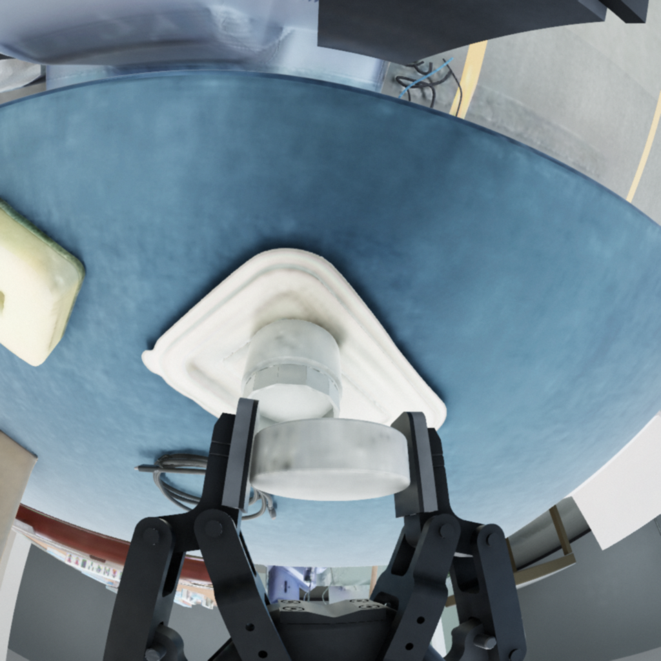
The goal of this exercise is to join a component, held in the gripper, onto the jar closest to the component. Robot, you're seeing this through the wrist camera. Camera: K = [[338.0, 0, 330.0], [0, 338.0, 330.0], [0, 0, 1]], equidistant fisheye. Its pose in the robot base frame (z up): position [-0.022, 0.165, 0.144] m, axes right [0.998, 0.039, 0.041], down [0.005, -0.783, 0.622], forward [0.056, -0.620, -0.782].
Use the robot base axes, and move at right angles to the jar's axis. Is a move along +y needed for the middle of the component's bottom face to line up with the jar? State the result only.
no
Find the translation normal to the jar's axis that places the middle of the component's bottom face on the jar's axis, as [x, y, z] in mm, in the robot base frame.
[-16.7, -26.7, 0.0]
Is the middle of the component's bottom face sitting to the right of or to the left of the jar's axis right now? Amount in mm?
16 mm right
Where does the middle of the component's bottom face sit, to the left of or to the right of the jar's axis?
right
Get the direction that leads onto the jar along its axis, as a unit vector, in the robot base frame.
[0.00, 0.00, -1.00]
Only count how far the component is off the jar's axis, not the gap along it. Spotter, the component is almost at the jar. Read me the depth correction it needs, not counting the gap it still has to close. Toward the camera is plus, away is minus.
-27 mm
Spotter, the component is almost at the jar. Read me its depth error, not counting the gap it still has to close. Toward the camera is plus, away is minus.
+27 mm
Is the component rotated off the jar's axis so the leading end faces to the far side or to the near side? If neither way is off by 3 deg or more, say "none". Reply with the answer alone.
near side
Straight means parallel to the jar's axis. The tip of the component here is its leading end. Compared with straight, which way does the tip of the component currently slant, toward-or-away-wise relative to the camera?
Toward the camera
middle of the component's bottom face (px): x=330, y=445
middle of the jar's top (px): x=290, y=417
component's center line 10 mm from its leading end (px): x=329, y=472
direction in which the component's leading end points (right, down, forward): [0.01, -0.79, 0.61]
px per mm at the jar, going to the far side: 1.3
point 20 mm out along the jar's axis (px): x=288, y=452
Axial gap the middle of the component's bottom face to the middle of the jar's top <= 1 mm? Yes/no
no
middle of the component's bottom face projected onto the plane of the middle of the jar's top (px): x=326, y=378
